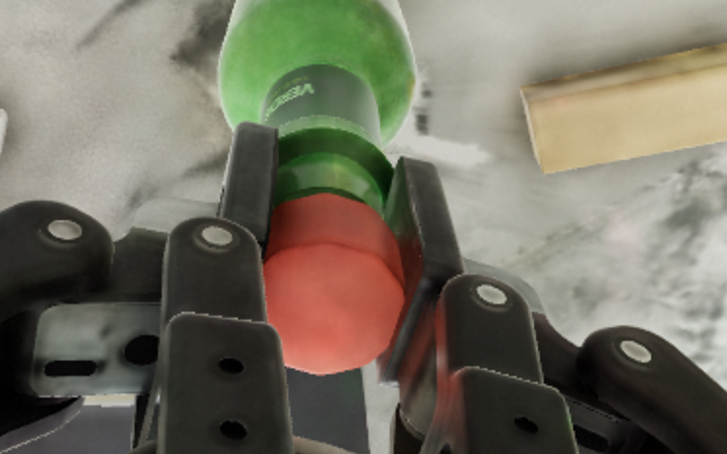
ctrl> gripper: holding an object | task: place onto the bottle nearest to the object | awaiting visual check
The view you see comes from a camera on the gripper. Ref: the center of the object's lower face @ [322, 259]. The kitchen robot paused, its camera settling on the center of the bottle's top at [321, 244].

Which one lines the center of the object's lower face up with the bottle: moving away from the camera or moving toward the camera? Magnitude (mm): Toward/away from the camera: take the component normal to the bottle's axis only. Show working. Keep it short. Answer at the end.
Leading end at [322, 259], bottle at [321, 244]
Gap along the axis ≈ 4.3 mm
Pushed straight on, it lands at [322, 246]
Its miss has a component of 2.4 px away from the camera
Scale that way ≈ 5.5 px/mm
Offset = 2.4 / 5.5 = 0.4 mm
=> toward, 0.4 mm

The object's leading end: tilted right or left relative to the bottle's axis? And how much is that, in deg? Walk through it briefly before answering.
Leading end at [322, 259]
10 mm back along its center line: [324, 294]
If it were straight, that would be at [323, 292]
The difference has a component of 1.4 px right
At about 6.8 px/mm, that's 1.4 / 6.8 = 0.2 mm
Its rear end leans asin(0.2 / 10) = 1° that way, so its leading end points left
=> left, 1 degree
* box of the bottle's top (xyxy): [258, 187, 384, 298]
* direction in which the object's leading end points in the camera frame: [0.01, -0.45, 0.89]
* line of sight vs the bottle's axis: 28 degrees
